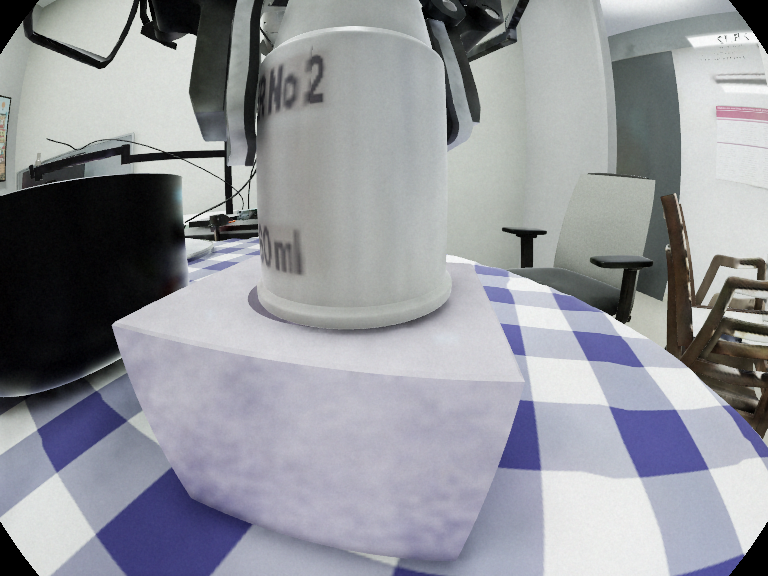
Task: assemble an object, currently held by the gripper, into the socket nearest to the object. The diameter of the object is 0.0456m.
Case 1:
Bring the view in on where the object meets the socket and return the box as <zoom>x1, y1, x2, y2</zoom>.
<zoom>120, 0, 590, 470</zoom>
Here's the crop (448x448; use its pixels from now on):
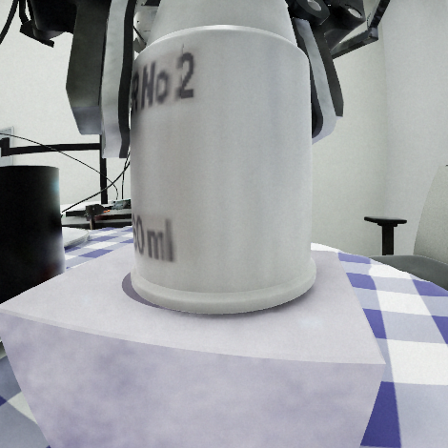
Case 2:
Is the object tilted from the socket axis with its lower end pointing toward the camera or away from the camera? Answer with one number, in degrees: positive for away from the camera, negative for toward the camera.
+3.4
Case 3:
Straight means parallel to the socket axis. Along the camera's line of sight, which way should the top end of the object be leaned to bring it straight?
Away from the camera
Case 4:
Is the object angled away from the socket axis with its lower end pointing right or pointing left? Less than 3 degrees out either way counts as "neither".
neither
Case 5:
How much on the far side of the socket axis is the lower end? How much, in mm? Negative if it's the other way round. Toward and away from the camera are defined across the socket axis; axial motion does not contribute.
-3
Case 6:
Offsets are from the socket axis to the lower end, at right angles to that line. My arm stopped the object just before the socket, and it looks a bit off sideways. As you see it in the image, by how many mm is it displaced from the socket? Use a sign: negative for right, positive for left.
-3 mm
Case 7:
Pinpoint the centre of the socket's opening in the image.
[212, 273]
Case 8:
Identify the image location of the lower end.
[223, 270]
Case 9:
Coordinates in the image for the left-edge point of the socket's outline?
[125, 276]
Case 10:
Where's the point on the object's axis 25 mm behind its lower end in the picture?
[221, 168]
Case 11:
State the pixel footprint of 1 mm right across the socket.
3.8
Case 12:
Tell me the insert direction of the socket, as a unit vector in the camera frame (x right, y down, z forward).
[-0.01, 0.95, 0.31]
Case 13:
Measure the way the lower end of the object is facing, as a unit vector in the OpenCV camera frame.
[0.00, 0.93, 0.37]
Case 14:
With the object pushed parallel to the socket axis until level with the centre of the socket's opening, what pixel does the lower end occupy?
[223, 277]
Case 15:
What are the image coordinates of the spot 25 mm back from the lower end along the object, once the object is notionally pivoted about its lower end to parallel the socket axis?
[222, 168]
